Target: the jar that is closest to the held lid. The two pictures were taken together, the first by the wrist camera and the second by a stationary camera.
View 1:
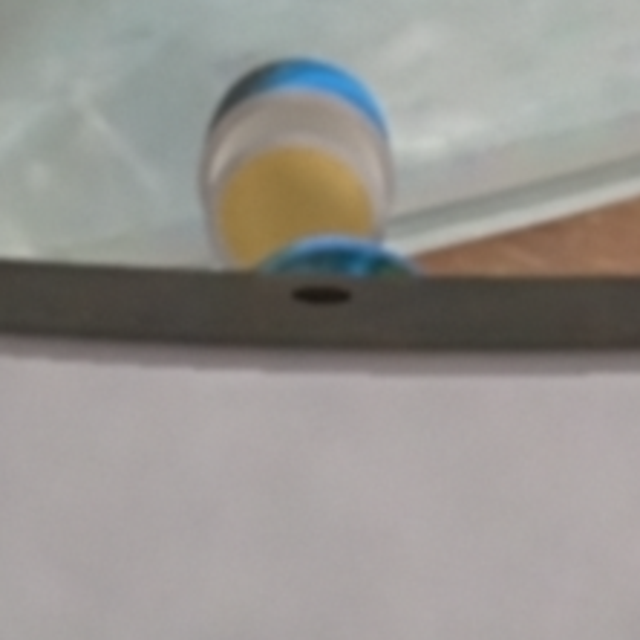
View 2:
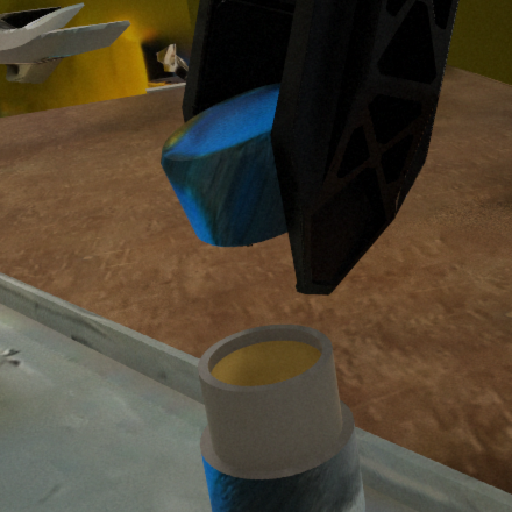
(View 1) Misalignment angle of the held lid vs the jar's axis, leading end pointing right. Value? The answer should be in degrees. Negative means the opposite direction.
0
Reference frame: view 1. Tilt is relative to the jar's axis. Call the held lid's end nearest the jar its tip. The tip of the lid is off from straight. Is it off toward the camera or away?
away
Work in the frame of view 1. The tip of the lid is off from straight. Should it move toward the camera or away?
toward
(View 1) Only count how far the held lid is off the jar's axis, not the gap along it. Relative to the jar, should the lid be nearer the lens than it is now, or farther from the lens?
Nearer
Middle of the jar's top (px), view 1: [295, 220]
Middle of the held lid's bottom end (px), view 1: [334, 364]
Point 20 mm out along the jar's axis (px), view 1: [294, 272]
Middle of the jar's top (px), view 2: [265, 355]
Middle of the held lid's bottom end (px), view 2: [272, 200]
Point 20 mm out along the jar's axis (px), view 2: [250, 262]
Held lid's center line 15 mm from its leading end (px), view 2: [243, 135]
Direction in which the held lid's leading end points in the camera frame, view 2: [0.36, 0.85, 0.39]
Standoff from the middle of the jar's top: 28.9 mm
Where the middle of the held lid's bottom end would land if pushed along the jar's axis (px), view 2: [292, 331]
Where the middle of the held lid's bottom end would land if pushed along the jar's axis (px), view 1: [330, 278]
